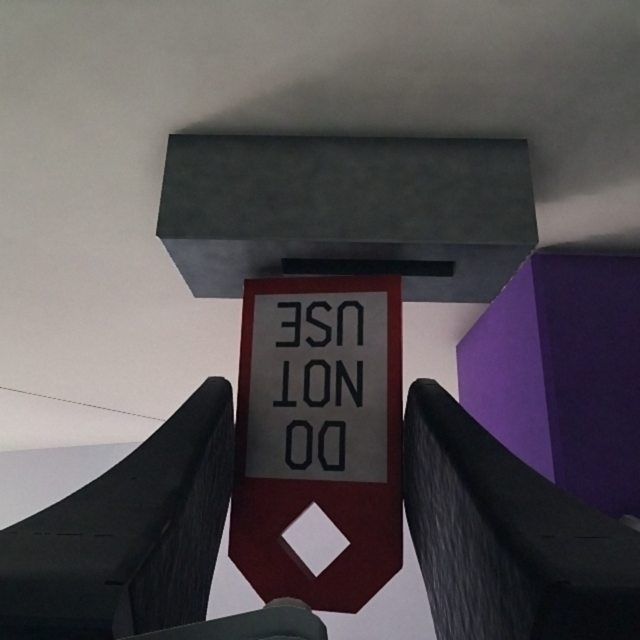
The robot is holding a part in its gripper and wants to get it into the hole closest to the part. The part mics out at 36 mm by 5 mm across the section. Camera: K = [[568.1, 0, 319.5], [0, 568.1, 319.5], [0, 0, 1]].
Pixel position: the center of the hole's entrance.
(369, 267)

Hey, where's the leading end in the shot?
(322, 279)

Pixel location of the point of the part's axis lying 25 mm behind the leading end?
(319, 389)

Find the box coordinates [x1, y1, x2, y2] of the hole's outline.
[280, 258, 461, 276]

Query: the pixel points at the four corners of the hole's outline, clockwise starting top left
(280, 258), (461, 261), (453, 276), (283, 273)

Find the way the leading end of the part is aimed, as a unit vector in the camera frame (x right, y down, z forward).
[0.03, -0.98, 0.22]

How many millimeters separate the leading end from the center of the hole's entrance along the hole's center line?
2 mm

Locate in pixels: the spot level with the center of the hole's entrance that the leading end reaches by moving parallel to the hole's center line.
(322, 270)

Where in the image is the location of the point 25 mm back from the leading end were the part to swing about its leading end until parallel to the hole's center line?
(319, 386)

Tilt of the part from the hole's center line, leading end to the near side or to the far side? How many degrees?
7° to the near side

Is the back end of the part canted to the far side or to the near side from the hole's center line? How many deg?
7° to the far side

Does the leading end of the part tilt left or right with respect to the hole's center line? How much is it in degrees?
1° right

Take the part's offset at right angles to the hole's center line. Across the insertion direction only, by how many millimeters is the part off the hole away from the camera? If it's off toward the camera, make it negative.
+1 mm

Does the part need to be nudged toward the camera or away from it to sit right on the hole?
Toward it

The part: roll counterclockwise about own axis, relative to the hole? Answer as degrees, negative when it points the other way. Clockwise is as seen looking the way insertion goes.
+11

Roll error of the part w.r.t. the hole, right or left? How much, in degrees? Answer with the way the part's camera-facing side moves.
11° left
